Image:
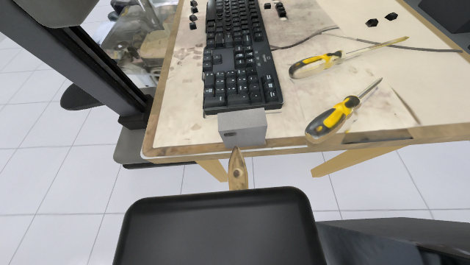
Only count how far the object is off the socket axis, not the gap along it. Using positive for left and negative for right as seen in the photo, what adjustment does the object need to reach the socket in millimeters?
+5.1 mm

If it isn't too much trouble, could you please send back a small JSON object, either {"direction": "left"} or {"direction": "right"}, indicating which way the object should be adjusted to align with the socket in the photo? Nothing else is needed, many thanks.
{"direction": "left"}

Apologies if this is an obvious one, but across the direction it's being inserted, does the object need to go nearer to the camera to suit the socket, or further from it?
nearer

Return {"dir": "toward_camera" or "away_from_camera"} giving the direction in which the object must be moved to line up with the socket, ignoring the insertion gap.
{"dir": "toward_camera"}
